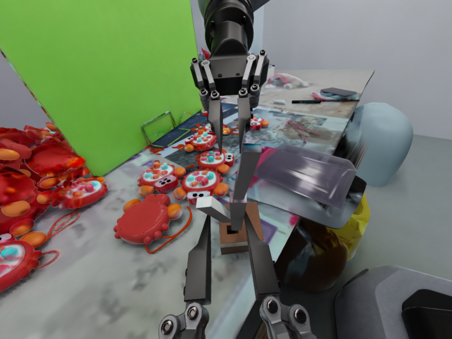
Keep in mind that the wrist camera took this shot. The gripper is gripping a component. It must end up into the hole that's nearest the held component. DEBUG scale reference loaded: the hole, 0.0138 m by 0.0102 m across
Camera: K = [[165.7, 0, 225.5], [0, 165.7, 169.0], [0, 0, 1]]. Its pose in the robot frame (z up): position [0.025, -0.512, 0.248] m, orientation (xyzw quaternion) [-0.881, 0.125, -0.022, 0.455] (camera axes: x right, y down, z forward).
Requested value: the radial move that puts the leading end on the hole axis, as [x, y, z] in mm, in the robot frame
[-2.8, 1.2, 0.6]
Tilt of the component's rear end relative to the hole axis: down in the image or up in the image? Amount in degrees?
0°
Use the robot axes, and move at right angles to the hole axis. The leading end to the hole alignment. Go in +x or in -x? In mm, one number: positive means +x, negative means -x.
-3
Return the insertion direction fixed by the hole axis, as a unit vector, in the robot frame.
[0.00, 0.42, -0.91]
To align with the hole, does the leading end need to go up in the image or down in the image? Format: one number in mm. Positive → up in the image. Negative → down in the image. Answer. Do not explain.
1
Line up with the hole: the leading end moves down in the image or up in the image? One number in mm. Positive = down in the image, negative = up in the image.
-1
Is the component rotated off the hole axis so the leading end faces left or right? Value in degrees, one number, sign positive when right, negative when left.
3
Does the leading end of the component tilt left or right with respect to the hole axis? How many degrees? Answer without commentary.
3° right
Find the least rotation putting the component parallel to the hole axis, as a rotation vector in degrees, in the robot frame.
[1, 3, 1]
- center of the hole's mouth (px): (232, 229)
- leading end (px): (236, 226)
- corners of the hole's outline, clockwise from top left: (226, 225), (237, 224), (238, 233), (227, 234)
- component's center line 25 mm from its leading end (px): (237, 221)
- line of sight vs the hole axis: 11°
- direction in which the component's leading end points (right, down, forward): [0.02, 0.51, 0.86]
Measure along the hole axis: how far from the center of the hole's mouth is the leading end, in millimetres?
Hard to tell from nearly end-on: probably 6 to 29 mm. A side view would help.
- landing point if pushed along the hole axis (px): (235, 229)
